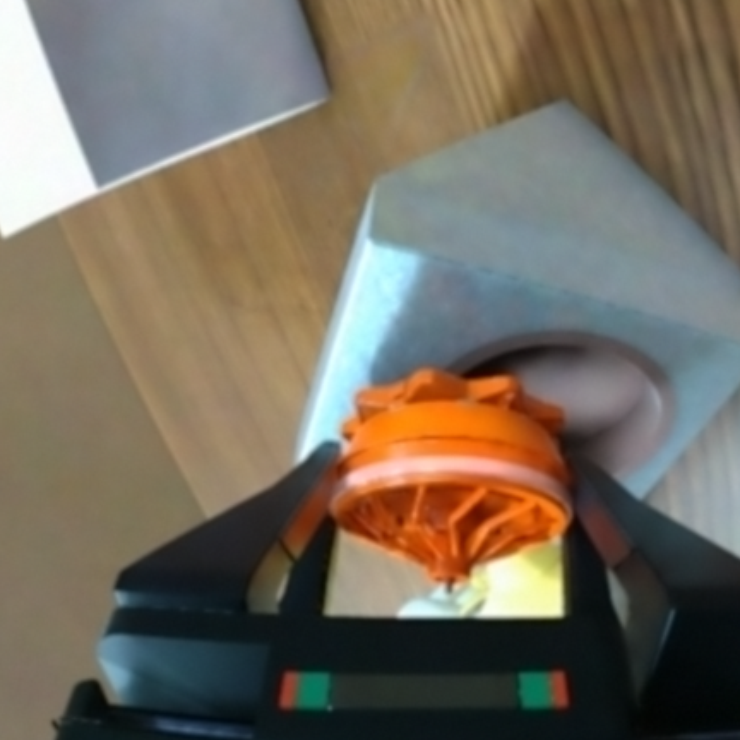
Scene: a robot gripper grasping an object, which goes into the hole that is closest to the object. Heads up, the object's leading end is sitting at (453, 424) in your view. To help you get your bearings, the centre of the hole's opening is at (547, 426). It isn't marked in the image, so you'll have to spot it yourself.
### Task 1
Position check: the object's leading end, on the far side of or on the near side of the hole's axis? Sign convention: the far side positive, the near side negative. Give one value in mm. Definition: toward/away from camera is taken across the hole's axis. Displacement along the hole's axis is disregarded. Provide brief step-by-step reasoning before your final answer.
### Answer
Leading end at (453, 424), hole at (547, 426)
Gap along the axis ≈ 8.2 mm
Pushed straight in, it lands at (453, 397)
Its miss has a component of 33.9 px to the near side
Scale that way ≈ 2.74 px/mm
Offset = 33.9 / 2.74 = 12.4 mm
Final answer: -12.4

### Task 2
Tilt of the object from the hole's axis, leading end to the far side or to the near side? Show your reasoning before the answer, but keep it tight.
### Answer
If it were straight, the object would be seen about 50° from end-on
It's seen about 64° from end-on
Its tail end leans 64 - 50 = 14° to the far side, so its leading end points to the near side
Final answer: near side

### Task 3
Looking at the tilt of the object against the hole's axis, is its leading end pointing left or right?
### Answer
right

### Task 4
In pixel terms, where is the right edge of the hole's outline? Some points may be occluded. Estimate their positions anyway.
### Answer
(659, 419)

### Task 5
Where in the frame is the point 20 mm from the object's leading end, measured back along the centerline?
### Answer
(451, 508)

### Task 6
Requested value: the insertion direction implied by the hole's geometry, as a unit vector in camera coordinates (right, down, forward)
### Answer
[0.00, -0.77, 0.64]

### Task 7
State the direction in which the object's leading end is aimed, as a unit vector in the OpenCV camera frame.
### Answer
[0.03, -0.90, 0.44]

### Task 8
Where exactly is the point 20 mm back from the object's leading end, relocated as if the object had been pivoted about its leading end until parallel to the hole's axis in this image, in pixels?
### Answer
(454, 498)
